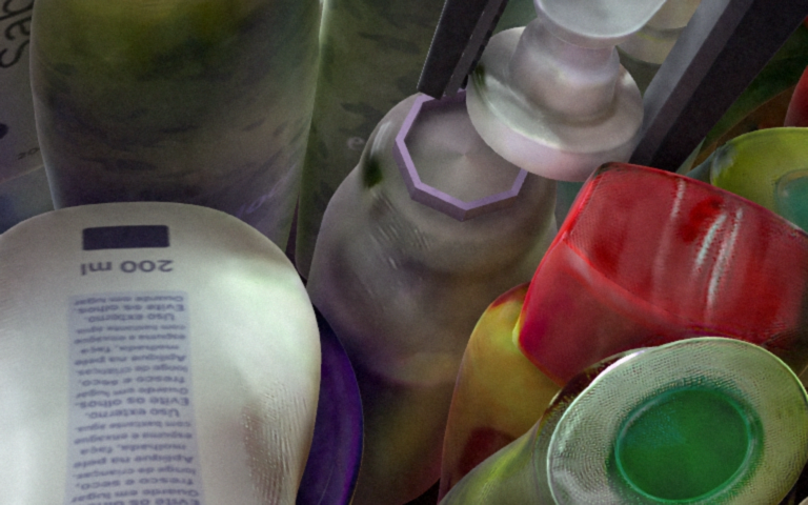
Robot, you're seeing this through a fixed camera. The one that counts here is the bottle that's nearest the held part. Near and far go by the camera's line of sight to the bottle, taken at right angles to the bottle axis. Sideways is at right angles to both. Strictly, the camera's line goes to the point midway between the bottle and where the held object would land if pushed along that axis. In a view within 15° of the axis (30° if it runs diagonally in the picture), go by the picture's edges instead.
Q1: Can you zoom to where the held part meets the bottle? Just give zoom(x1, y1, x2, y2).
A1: zoom(250, 0, 730, 480)
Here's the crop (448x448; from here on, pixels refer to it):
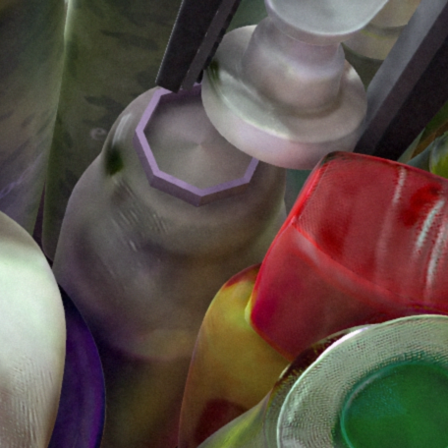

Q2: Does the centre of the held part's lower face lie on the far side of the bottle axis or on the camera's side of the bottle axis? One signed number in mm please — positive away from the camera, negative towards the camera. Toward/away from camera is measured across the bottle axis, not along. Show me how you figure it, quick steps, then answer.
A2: Bottom at [279, 111], bottle at [201, 135]
Gap along the axis ≈ 23.3 mm
Pushed straight on, it lands at [255, 167]
Its miss has a component of 9.4 px towards the camera
Scale that way ≈ 4.44 px/mm
Offset = 9.4 / 4.44 = 2.1 mm
Final answer: -2.1

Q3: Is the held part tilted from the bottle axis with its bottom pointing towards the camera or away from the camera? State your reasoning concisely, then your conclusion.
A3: Bottom at [279, 111]
20 mm back along its center line: [313, 30]
If it were straight, that would be at [303, 58]
The difference has a component of 33.1 px away from the camera
At about 4.79 px/mm, that's 33.1 / 4.79 = 6.9 mm
Its tail end leans asin(6.9 / 20) = 20° that way, so its bottom points towards the camera
Final answer: Towards

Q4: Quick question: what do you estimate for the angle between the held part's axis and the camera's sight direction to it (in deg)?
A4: 51

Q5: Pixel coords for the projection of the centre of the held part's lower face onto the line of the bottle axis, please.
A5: [222, 78]
